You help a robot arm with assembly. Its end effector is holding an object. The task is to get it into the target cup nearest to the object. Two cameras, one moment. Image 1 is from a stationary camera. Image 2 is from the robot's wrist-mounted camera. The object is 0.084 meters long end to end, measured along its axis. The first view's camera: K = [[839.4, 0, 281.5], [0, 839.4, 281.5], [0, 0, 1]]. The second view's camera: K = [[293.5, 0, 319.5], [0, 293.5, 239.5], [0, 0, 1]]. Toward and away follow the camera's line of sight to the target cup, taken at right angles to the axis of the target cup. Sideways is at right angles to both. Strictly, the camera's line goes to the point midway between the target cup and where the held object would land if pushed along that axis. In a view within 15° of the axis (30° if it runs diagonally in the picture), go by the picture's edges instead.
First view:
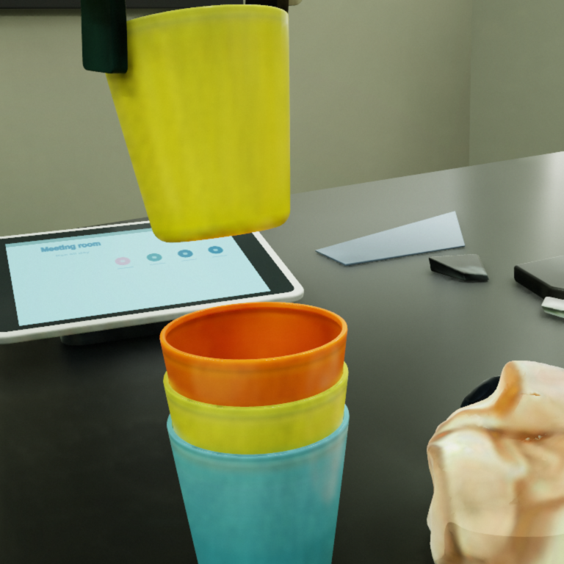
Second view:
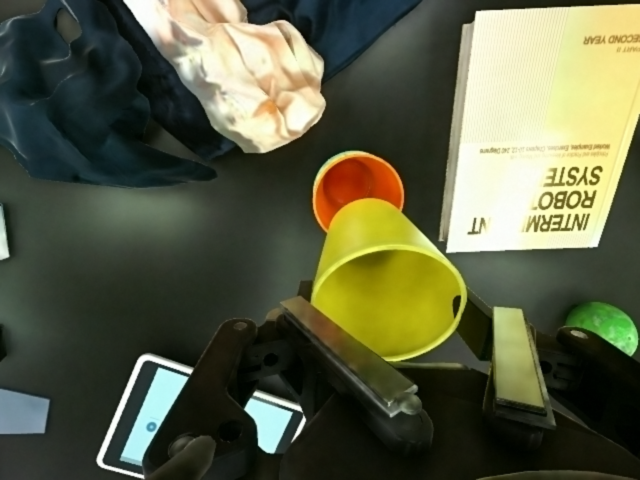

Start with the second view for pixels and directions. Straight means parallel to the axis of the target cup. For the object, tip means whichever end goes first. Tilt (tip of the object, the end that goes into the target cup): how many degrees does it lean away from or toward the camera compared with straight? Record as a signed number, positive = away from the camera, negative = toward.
-8°

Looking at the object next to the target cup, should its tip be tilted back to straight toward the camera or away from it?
Its tip should be tilted back away from the camera.

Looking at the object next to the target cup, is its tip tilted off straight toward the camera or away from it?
Its tip is tilted off toward the camera.

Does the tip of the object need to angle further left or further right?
Further left

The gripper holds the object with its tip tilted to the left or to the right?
The tip is tilted to the right.

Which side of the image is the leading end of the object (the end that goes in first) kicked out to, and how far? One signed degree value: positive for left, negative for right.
-7°

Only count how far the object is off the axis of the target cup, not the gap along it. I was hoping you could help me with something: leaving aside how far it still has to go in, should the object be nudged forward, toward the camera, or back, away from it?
forward

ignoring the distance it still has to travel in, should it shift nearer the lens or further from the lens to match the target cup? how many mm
nearer the lens, 13 mm

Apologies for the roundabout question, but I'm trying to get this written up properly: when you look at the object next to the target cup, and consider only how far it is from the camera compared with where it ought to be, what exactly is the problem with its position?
It's too far from the camera
